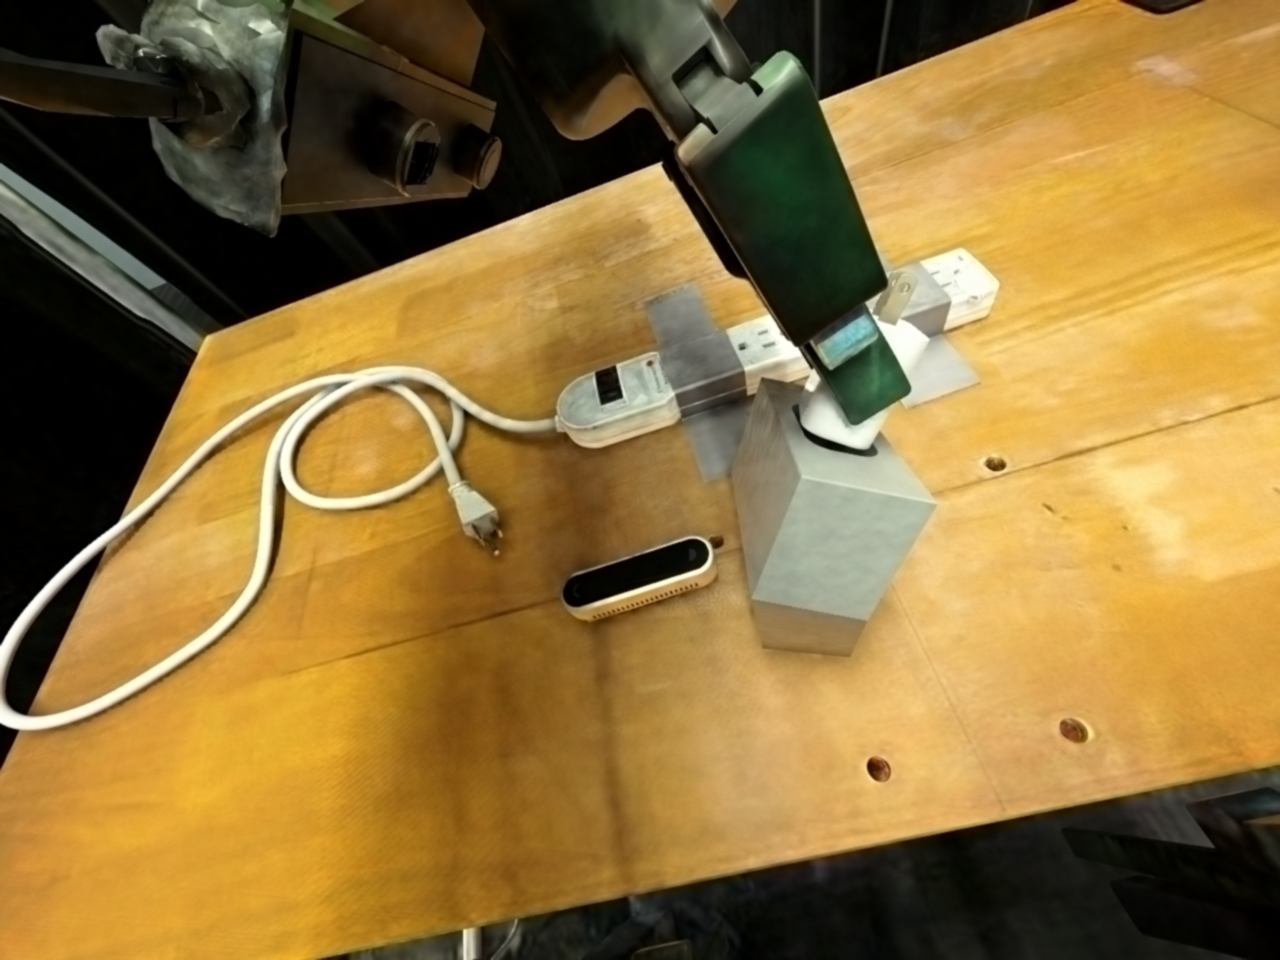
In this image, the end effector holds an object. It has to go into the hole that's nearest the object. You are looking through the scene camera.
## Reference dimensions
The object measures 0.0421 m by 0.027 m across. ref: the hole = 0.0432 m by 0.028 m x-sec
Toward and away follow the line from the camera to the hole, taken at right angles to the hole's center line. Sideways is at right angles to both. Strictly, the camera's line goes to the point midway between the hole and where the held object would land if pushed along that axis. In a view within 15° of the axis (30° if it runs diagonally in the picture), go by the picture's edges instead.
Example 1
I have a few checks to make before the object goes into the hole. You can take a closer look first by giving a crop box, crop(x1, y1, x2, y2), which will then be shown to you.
crop(640, 200, 970, 530)
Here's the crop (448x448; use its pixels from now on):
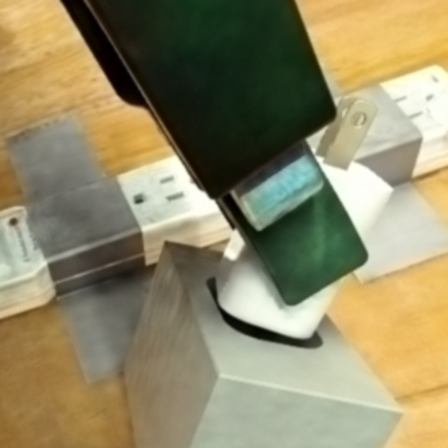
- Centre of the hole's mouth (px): [260, 309]
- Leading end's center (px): [260, 301]
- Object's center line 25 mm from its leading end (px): [300, 221]
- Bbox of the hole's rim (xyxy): [206, 277, 321, 348]
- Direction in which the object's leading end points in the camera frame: [-0.24, 0.83, 0.51]
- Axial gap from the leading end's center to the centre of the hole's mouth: 1.5 mm
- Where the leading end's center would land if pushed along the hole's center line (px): [258, 306]
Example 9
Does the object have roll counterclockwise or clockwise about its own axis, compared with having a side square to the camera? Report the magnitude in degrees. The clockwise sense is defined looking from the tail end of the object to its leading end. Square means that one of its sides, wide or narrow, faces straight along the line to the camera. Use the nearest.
13° counterclockwise
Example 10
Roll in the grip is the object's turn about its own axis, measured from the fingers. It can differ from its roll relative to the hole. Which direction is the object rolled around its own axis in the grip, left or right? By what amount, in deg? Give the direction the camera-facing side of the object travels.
10° left
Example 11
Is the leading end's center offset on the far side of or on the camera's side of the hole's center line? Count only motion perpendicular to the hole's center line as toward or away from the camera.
Far side
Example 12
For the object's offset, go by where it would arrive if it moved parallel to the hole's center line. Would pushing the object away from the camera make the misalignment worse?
Yes
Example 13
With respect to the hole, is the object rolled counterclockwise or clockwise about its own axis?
Clockwise
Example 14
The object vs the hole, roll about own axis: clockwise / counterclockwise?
Clockwise
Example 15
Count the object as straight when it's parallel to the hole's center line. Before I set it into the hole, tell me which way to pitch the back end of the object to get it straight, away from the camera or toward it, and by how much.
Toward the camera by 2°
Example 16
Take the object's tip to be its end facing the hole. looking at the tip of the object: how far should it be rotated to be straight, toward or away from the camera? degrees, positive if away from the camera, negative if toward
+2°
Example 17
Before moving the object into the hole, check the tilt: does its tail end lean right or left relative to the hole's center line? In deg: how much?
3° right
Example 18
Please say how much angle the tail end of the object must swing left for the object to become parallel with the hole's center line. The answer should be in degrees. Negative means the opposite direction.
3
